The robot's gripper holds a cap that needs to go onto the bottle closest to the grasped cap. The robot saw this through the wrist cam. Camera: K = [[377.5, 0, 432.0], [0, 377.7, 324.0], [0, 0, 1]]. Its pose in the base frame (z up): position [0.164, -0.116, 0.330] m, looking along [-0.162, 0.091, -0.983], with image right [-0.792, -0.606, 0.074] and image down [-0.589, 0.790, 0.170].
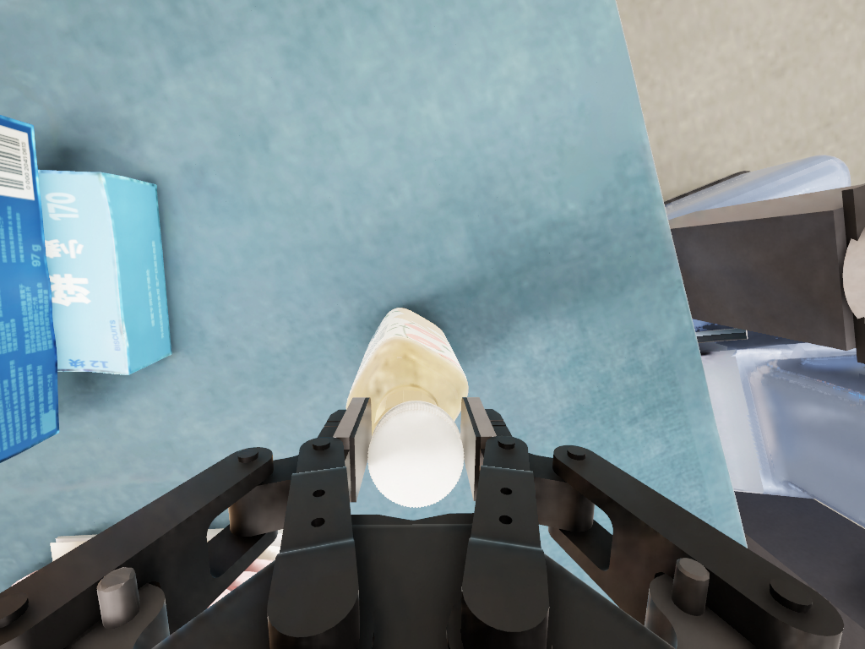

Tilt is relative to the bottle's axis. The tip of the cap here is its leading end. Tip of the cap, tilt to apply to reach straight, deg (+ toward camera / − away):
15°
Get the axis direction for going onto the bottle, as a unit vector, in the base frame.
[0.00, 0.00, -1.00]
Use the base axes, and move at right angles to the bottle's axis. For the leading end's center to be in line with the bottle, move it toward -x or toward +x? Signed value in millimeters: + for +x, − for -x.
2.5
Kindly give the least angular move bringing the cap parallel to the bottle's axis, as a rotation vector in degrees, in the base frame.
[-11, -11, 0]
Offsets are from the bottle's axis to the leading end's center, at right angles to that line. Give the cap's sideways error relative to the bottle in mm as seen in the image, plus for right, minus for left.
+3.0 mm
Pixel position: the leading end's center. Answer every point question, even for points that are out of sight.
(416, 446)
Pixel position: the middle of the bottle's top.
(408, 435)
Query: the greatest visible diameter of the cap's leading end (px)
93
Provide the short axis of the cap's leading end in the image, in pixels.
89
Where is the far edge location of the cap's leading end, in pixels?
(418, 493)
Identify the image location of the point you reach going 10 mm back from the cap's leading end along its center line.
(416, 452)
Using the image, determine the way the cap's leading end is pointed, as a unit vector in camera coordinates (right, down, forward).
[-0.04, 0.09, 1.00]
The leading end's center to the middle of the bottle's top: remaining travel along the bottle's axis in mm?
9.4 mm
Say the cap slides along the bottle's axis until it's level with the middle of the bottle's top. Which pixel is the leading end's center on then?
(415, 435)
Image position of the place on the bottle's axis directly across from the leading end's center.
(409, 446)
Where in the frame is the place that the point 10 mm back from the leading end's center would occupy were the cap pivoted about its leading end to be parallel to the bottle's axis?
(417, 458)
